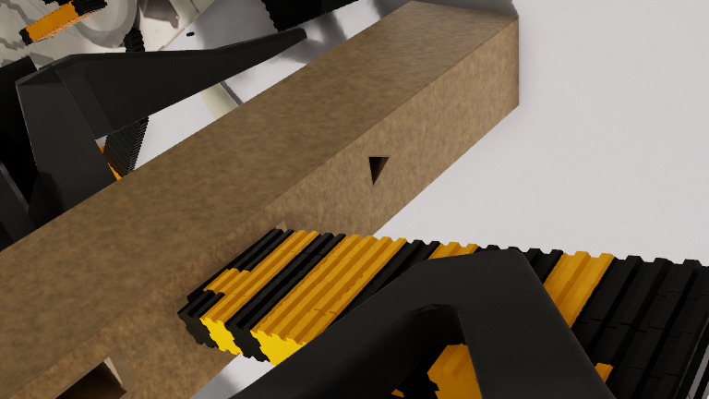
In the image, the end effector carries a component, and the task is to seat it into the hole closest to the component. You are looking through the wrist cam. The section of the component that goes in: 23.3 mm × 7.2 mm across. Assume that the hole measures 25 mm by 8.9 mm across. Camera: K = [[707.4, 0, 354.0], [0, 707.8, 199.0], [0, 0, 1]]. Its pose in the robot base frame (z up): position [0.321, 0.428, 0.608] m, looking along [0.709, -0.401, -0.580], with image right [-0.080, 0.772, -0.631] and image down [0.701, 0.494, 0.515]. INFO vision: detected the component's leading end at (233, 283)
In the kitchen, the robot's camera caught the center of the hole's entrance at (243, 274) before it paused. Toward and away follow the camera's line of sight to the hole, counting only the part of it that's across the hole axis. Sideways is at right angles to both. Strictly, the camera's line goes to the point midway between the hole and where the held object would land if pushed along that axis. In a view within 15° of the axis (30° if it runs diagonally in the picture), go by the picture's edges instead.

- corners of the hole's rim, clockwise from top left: (186, 296), (284, 219), (293, 254), (199, 332)
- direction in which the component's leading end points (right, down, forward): [-0.72, -0.02, 0.69]
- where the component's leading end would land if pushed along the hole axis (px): (209, 270)
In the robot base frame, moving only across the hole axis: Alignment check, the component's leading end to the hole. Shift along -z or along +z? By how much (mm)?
6.7 mm -z
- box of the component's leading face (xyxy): [175, 229, 284, 343]
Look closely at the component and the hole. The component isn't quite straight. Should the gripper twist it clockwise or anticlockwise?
clockwise
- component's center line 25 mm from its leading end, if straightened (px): (342, 341)
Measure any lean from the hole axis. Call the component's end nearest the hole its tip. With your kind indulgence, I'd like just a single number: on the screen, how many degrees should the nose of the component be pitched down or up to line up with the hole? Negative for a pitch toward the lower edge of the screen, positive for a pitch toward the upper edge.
+11°
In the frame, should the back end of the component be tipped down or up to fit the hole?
down
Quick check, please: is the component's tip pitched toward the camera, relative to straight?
No
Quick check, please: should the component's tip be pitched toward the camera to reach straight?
Yes
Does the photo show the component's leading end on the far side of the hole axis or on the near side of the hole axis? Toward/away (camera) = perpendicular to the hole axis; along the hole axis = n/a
near side
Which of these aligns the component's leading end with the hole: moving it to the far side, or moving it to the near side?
far side
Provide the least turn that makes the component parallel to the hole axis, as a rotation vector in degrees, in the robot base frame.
[2, 1, -16]
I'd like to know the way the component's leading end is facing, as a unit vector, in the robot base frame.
[0.53, -0.85, 0.04]
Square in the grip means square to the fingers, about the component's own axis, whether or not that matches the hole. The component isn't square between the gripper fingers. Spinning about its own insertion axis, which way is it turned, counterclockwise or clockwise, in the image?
counterclockwise
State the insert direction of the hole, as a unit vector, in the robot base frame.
[0.28, -0.96, 0.00]
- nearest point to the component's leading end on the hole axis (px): (267, 286)
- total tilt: 16 degrees
